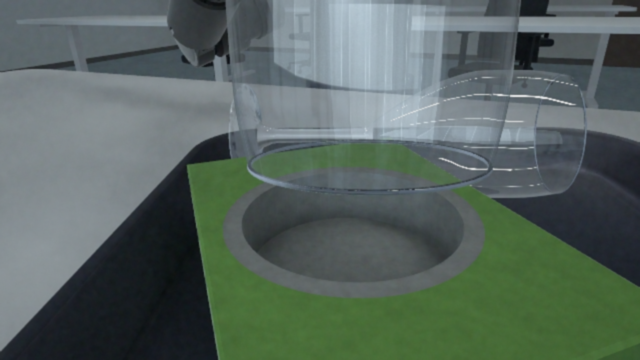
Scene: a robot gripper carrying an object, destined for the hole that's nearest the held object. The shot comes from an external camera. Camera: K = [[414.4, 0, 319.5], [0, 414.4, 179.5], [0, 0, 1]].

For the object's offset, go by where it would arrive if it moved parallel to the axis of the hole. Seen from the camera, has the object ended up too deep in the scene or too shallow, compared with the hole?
Too shallow
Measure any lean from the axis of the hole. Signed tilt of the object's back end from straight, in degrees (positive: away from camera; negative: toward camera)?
+9°
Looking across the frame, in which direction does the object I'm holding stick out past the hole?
To the right.
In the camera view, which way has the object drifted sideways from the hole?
To the right
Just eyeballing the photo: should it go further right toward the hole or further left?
It should go further left.
